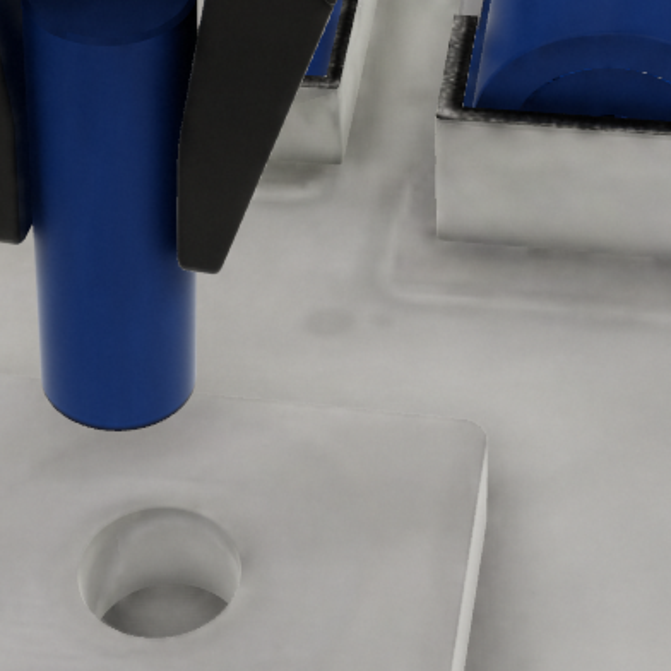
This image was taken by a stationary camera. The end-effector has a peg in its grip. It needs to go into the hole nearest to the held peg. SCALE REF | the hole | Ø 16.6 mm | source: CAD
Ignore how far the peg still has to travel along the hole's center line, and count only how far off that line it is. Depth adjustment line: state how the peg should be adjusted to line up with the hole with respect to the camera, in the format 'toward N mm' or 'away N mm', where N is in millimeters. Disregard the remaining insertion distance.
toward 8 mm

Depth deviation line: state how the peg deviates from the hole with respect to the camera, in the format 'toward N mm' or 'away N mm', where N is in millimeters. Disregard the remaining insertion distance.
away 8 mm

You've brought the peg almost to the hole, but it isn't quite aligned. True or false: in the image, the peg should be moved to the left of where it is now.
False

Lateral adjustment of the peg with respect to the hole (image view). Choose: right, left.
Right

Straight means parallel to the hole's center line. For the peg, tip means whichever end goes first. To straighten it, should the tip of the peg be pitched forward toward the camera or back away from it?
The tip should be pitched back away from the camera.

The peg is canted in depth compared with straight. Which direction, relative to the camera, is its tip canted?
Toward the camera

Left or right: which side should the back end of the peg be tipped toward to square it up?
Left
